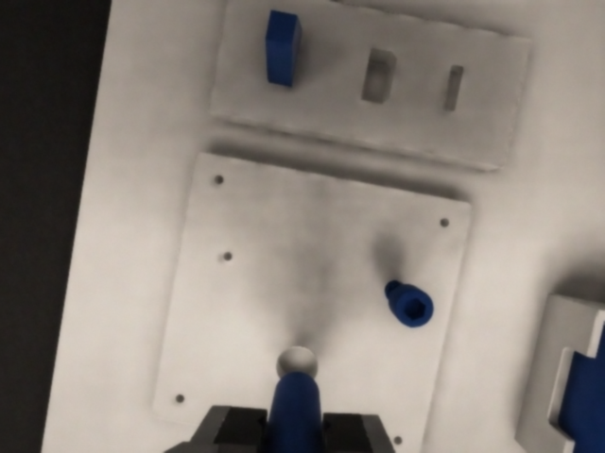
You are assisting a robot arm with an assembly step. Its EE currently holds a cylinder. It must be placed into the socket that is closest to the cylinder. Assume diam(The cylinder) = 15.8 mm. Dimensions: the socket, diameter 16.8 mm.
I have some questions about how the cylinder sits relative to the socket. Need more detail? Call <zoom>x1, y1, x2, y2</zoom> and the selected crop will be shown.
<zoom>210, 303, 360, 453</zoom>
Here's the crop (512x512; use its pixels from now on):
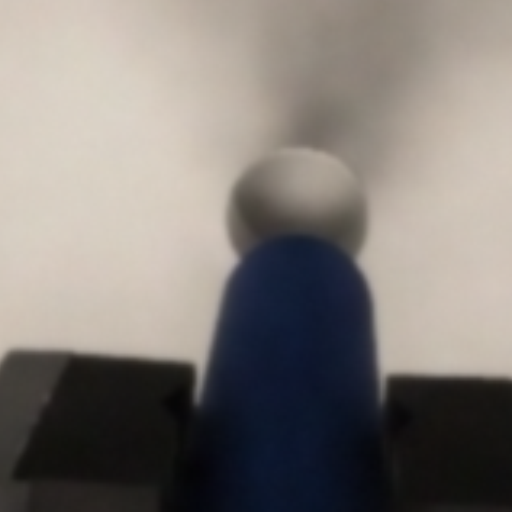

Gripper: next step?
Swing the cylinder's tail end 7 deg away from the camera, pivoting on its leading end. Move the cylinder 2 mm toward the camera. Then slide it straight in.
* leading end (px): (297, 311)
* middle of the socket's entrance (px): (297, 218)
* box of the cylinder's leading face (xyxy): [220, 232, 373, 391]
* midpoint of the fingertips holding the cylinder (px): (287, 449)
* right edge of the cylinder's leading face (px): (373, 316)
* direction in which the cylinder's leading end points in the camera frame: [0.02, 0.08, 1.00]
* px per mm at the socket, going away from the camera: 8.3
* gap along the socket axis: 14 mm
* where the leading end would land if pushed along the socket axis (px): (300, 236)
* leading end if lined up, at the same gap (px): (293, 291)
